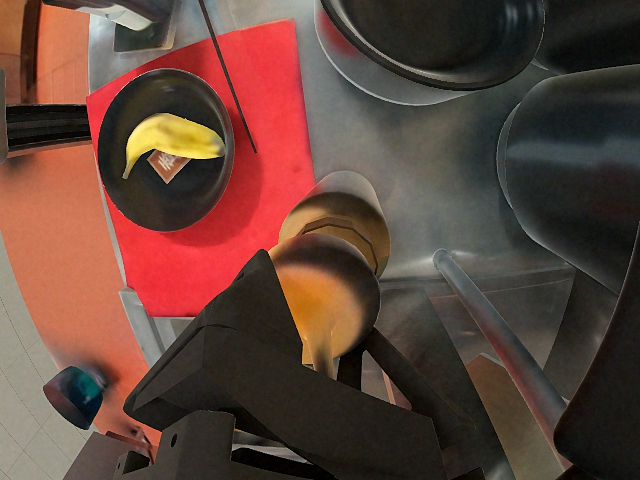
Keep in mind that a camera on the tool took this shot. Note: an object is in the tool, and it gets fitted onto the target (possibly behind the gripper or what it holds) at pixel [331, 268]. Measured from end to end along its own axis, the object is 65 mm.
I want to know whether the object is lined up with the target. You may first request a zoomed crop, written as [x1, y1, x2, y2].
[200, 140, 480, 420]
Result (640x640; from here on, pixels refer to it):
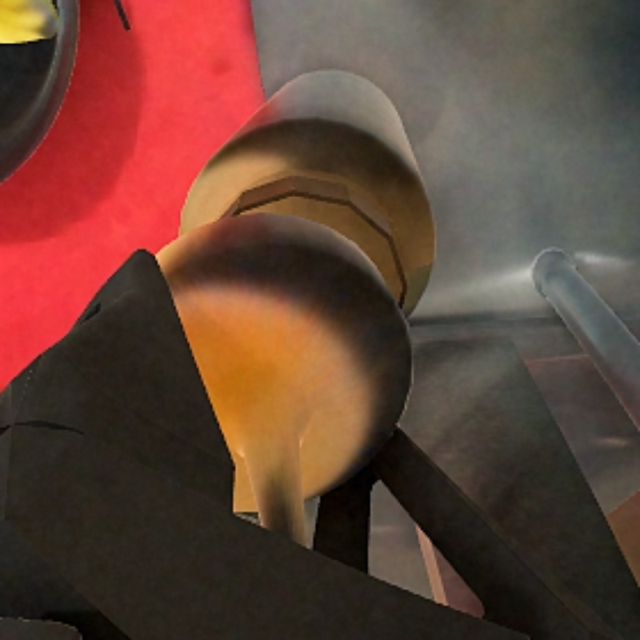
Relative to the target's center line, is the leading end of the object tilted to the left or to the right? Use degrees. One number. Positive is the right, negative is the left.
-12.4
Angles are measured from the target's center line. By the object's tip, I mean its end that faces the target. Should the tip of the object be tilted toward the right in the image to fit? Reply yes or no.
yes
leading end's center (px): (256, 352)
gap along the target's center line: 36.1 mm
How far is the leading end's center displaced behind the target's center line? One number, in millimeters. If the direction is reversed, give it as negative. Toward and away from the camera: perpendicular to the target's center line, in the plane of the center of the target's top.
-2.4
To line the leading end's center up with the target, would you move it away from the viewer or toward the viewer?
away
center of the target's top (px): (300, 294)
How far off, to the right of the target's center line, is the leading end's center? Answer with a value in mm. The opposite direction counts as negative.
-9.1
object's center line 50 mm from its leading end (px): (305, 522)
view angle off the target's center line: 24.8°
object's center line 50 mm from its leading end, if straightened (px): (233, 516)
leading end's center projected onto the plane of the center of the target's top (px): (266, 282)
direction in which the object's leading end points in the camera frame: [-0.17, -0.36, 0.92]
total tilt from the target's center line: 12.4°
